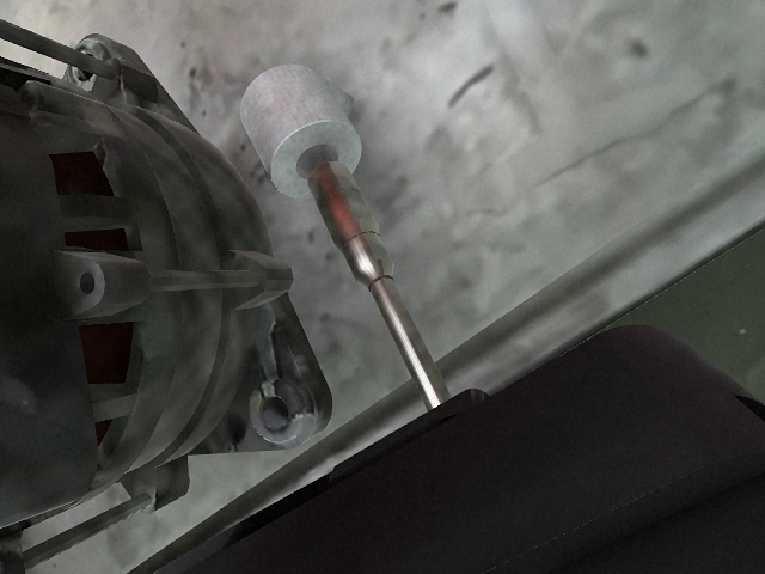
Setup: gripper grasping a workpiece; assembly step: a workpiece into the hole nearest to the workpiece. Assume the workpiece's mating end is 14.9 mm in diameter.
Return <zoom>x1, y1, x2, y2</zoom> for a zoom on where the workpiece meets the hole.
<zoom>190, 80, 420, 310</zoom>
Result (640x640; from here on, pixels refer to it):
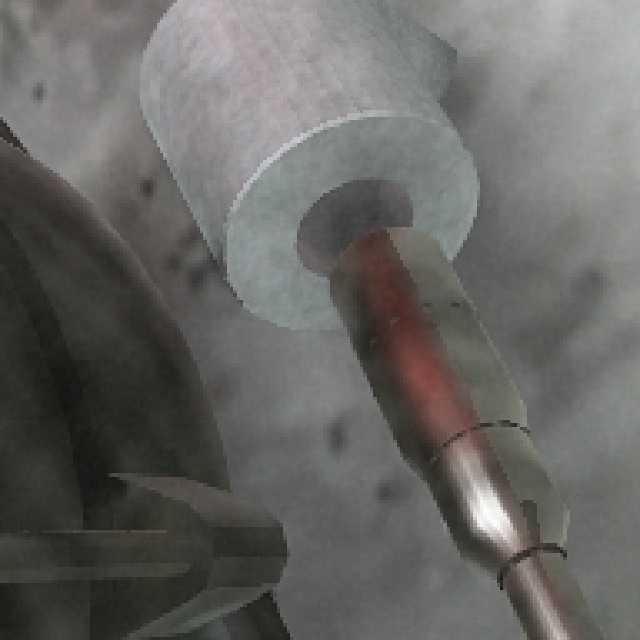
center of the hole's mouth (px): [355, 229]
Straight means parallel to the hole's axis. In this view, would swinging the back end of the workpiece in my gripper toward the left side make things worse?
Yes
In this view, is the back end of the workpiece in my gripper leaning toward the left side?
Yes
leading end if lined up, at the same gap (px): [387, 284]
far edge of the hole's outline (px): [377, 267]
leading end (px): [384, 270]
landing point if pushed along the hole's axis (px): [352, 215]
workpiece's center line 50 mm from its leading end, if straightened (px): [572, 593]
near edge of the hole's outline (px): [331, 189]
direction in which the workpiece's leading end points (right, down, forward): [-0.39, -0.79, 0.47]
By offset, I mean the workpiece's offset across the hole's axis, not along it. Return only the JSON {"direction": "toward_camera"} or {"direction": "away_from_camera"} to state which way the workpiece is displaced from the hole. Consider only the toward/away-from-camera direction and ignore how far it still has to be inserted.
{"direction": "toward_camera"}
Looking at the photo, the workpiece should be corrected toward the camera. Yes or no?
No
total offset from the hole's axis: 3 mm
